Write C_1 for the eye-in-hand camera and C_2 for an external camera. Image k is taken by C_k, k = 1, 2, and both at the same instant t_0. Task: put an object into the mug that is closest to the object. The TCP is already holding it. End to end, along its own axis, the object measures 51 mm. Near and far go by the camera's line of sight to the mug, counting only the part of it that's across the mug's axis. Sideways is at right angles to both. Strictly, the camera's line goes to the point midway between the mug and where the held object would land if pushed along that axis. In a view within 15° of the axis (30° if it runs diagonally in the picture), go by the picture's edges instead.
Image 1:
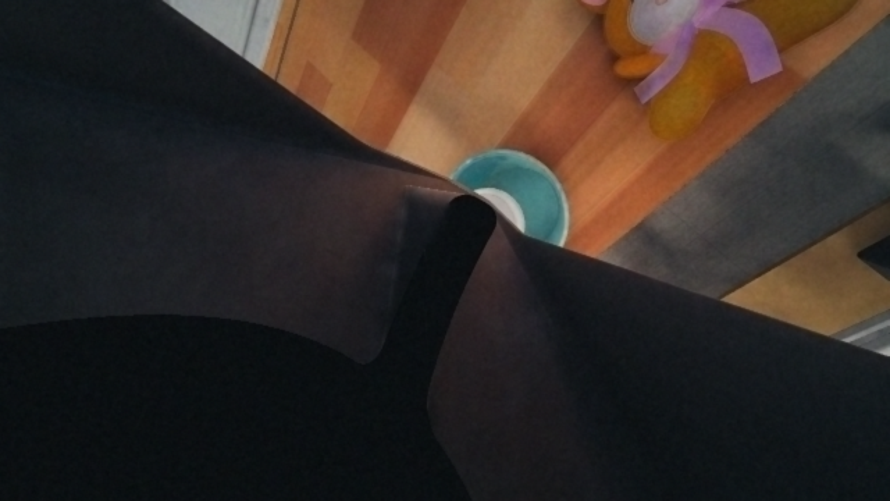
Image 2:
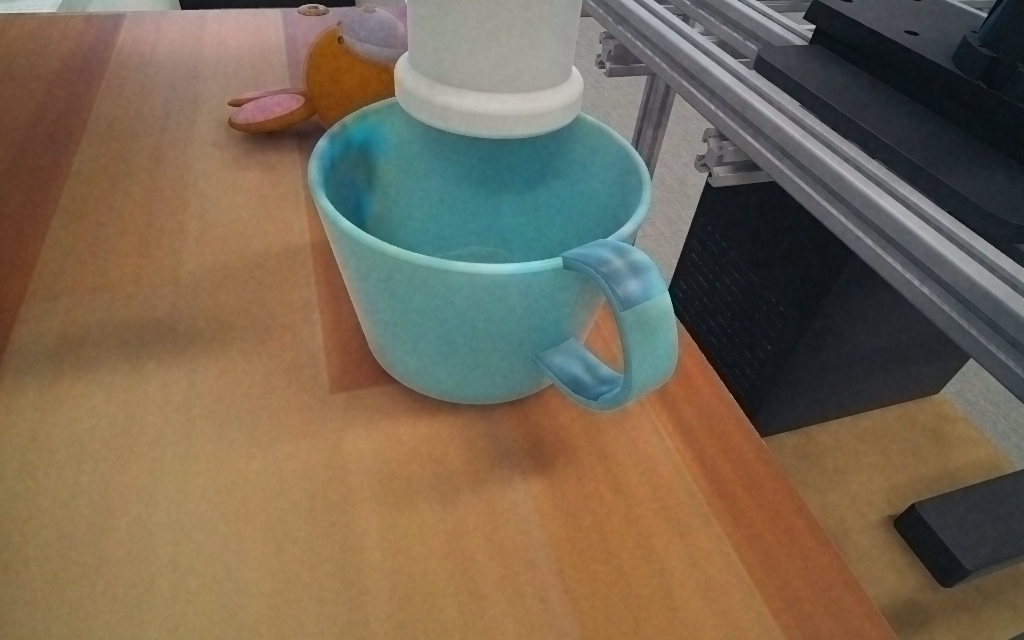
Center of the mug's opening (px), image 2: (483, 160)
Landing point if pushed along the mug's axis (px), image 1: (496, 220)
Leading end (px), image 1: (488, 224)
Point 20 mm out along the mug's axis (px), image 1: (480, 228)
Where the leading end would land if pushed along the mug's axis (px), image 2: (485, 161)
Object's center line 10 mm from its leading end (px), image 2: (492, 34)
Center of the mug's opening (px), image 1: (496, 220)
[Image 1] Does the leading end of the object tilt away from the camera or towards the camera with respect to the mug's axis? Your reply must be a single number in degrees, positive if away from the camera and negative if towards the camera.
2.7
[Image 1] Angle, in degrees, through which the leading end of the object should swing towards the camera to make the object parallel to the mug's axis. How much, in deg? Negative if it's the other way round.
2.7
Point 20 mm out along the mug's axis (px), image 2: (490, 41)
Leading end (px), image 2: (488, 100)
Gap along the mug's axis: 10.9 mm
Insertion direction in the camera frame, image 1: [0.46, -0.25, 0.85]
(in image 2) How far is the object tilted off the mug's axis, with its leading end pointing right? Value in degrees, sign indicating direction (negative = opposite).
-0.3
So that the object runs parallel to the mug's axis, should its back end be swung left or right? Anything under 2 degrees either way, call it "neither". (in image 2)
neither
